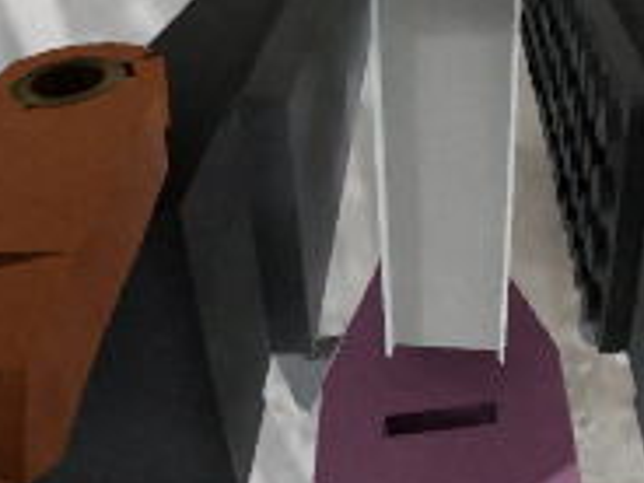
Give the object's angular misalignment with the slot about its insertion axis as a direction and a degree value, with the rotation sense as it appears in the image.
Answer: clockwise 7 deg

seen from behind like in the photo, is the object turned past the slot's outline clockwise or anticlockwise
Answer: clockwise

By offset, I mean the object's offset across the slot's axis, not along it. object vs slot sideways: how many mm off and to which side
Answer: 4 mm, right

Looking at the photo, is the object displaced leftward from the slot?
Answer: No

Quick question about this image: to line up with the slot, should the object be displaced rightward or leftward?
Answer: It should be displaced leftward.

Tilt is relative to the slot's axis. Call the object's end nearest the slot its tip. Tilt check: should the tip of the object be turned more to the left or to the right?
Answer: right

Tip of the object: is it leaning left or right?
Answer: Left.
